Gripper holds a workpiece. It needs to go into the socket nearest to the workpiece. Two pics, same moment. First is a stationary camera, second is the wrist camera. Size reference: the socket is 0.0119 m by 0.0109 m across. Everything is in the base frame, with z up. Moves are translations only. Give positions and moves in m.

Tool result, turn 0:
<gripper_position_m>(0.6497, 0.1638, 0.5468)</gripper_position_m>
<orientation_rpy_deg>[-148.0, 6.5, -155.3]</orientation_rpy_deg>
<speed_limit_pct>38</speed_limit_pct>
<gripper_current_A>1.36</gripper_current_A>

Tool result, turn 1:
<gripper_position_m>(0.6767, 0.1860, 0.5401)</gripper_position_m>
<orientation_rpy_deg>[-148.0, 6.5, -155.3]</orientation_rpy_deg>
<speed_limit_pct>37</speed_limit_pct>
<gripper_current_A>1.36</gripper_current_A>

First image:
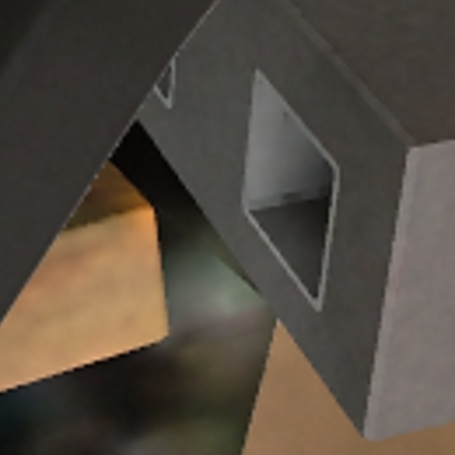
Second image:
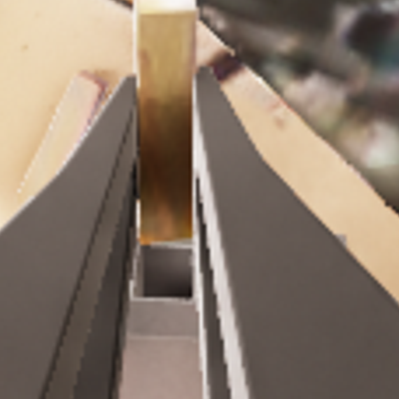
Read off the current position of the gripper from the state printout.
(0.6767, 0.1860, 0.5401)

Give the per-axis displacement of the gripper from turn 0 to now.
(0.0270, 0.0222, -0.0067)

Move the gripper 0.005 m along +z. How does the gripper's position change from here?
(0.0000, 0.0000, 0.0050)
